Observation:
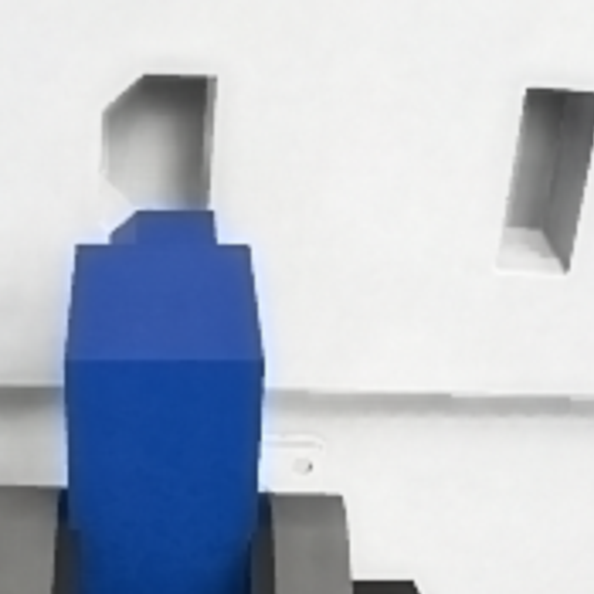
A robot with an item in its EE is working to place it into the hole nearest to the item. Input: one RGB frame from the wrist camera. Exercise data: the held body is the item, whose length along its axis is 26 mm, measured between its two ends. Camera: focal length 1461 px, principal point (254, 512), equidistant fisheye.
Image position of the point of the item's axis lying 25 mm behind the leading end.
(163, 488)

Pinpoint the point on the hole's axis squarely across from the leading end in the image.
(161, 286)

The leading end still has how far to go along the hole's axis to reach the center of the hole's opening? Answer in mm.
23 mm

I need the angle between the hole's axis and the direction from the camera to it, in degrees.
24°

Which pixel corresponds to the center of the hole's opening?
(155, 169)

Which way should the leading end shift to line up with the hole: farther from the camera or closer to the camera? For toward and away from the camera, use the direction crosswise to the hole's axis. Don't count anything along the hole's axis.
Closer

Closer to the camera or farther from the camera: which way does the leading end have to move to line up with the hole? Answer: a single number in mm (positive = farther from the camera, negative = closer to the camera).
-2

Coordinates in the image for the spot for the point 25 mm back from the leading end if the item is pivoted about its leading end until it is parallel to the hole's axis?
(170, 490)

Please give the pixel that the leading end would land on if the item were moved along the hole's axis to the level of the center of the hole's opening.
(155, 185)

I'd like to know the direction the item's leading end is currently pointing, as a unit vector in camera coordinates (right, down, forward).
[-0.06, -0.60, 0.80]

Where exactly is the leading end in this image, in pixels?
(161, 303)

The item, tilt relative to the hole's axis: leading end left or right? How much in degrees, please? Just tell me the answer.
Right, 1°
